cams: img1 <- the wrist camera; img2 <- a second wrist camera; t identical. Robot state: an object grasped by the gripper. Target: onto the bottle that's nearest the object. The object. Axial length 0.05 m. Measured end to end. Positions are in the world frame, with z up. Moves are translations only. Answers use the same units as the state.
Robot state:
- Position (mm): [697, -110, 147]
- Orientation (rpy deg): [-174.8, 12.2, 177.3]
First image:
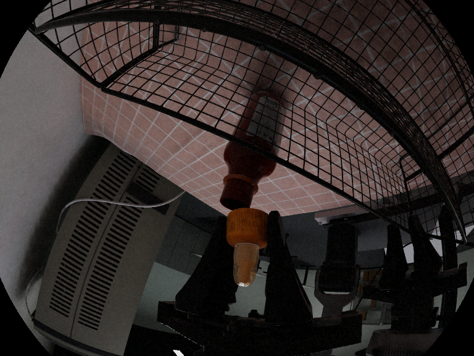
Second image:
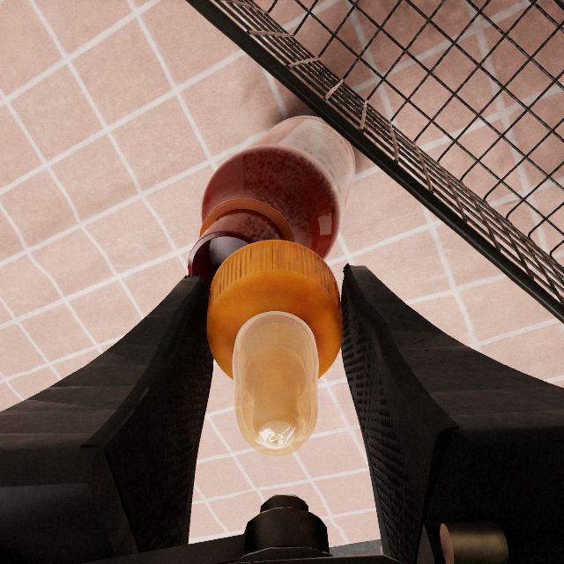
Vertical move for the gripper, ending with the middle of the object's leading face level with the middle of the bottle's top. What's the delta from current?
[0, 0, -8]
